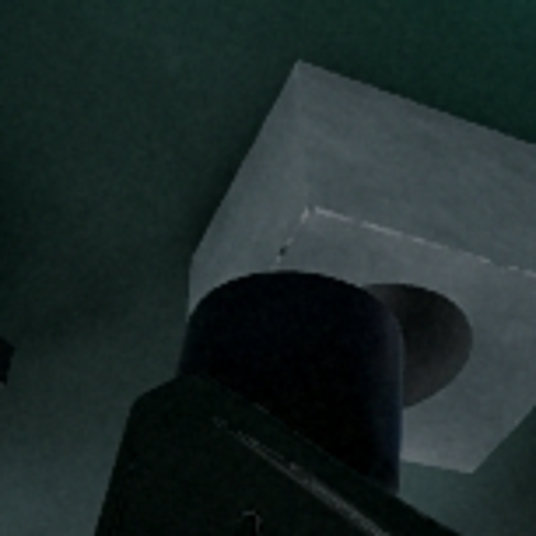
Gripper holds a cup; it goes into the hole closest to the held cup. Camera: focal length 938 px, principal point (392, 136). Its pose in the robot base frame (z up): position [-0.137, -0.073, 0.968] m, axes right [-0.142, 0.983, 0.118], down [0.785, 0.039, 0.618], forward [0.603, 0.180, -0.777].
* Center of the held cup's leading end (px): (295, 337)
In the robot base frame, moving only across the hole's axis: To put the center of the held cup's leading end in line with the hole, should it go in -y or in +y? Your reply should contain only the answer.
+y
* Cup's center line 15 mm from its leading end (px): (285, 416)
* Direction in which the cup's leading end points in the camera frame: [0.04, -0.68, 0.73]
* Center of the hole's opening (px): (374, 353)
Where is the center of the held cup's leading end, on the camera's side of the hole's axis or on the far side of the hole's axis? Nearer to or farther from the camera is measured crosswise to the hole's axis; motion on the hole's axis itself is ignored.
Camera's side
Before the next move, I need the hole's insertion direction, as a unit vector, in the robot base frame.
[0.00, 0.00, -1.00]
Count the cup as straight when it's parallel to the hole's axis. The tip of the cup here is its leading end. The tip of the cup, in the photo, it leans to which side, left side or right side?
right
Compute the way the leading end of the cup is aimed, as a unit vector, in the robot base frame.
[-0.10, 0.14, -0.99]
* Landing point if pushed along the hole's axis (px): (292, 283)
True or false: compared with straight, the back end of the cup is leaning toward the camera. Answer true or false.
false
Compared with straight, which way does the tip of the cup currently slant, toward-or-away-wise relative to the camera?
Toward the camera
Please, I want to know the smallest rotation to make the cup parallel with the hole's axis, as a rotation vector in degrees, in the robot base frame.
[-8, -6, 0]
